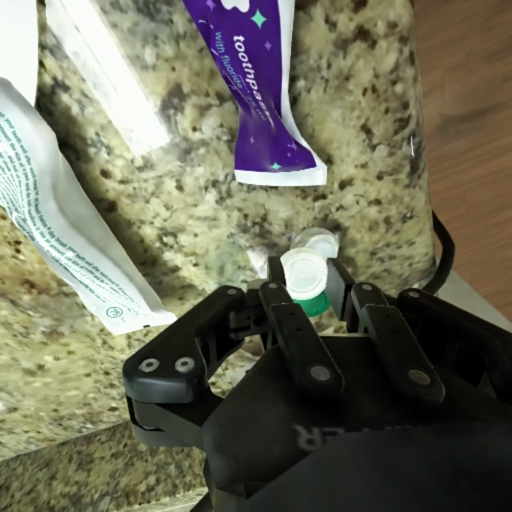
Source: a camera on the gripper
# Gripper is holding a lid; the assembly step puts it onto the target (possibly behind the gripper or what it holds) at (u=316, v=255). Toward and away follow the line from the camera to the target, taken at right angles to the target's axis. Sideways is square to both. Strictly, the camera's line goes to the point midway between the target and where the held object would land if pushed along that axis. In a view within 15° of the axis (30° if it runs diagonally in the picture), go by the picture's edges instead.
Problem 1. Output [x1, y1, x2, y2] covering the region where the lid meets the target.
[220, 170, 370, 320]
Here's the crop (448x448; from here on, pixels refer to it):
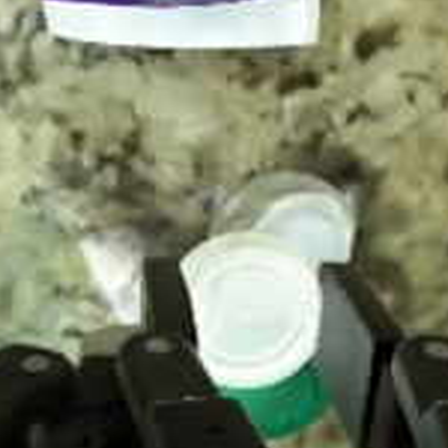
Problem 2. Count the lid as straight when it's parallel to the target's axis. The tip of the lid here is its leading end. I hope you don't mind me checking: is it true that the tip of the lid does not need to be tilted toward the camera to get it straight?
No
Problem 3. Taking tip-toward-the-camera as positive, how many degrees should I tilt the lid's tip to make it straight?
12 degrees
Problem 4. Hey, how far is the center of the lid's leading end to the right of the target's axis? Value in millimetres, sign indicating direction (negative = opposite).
-12.9
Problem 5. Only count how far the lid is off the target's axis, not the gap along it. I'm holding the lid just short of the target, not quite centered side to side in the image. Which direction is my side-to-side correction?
Rightward.
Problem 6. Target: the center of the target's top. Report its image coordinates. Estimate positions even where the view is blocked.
[289, 256]
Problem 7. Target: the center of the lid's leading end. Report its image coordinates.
[241, 304]
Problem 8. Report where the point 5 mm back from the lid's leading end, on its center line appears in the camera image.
[245, 314]
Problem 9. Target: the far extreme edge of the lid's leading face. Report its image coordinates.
[267, 367]
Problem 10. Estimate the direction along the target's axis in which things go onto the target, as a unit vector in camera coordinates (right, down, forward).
[-0.06, -0.54, 0.84]
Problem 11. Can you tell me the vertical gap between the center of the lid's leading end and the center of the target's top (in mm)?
10.5
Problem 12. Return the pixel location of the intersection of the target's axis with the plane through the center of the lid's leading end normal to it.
[301, 283]
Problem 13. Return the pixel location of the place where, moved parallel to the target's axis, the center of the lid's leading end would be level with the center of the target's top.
[232, 275]
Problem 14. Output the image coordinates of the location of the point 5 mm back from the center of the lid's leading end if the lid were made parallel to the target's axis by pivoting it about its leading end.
[246, 319]
